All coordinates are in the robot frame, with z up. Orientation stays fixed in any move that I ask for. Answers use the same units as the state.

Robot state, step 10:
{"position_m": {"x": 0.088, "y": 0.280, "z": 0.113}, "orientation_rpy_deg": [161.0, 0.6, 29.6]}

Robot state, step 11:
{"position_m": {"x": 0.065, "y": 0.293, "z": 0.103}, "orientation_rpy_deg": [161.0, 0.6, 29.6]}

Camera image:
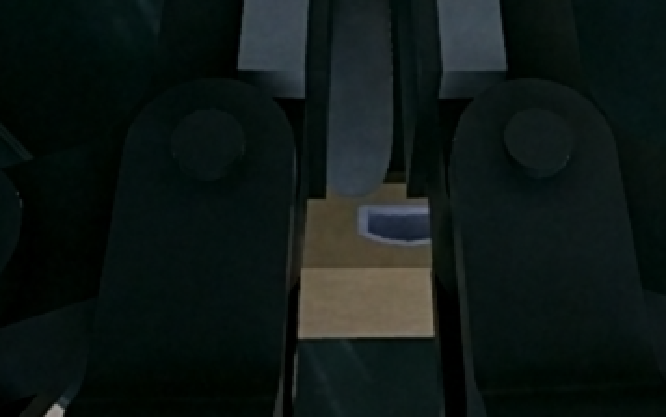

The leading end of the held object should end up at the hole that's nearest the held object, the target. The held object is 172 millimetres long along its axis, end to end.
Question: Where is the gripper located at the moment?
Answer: {"x": 0.065, "y": 0.293, "z": 0.103}

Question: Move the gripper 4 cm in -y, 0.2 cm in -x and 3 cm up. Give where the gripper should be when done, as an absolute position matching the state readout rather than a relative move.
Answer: {"x": 0.063, "y": 0.253, "z": 0.133}
